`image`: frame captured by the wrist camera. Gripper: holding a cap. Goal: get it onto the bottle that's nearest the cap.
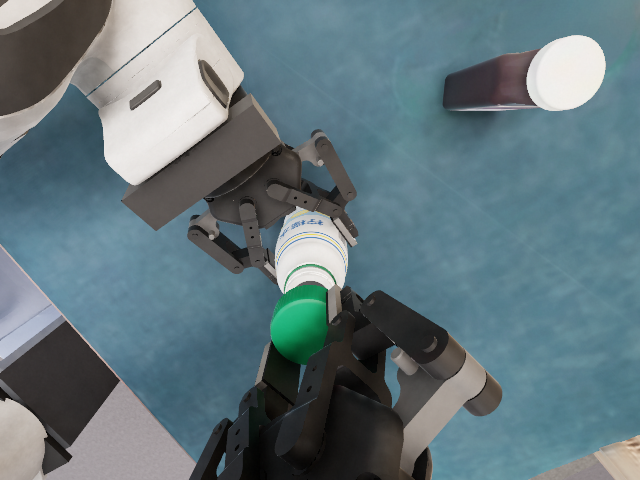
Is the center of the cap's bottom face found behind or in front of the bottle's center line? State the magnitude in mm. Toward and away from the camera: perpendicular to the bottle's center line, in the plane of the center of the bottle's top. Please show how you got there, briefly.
Leading end at (310, 317), bottle at (310, 298)
Gap along the axis ≈ 37.7 mm
Pushed straight on, it lands at (310, 289)
Its miss has a component of 8.8 px toward the viewer
Scale that way ≈ 1.35 px/mm
Offset = 8.8 / 1.35 = 6.5 mm
Answer: 6.5 mm in front
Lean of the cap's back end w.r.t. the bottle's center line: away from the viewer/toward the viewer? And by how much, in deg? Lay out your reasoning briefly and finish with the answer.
Leading end at (310, 317)
10 mm back along its center line: (309, 326)
If it were straight, that would be at (309, 326)
The difference has a component of 0.0 px toward the viewer
At about 1.61 px/mm, that's 0.0 / 1.61 = 0.0 mm
Its back end leans asin(0.0 / 10) = 0° that way
Answer: 0°
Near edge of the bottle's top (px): (311, 274)
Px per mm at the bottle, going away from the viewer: 1.3
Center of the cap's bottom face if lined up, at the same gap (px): (309, 327)
